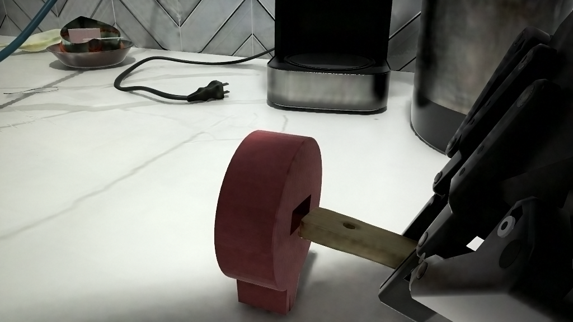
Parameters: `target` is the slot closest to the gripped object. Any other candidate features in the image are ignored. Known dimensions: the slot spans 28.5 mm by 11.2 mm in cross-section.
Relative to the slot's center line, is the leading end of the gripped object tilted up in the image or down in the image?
up
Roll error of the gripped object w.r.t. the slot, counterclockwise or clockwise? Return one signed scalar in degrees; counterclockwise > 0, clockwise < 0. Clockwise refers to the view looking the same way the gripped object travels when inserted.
-1
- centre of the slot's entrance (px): (301, 213)
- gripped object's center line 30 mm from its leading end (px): (370, 241)
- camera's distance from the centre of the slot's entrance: 19.0 cm
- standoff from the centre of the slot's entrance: 2.3 mm
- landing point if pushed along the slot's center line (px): (301, 218)
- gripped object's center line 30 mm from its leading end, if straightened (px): (372, 233)
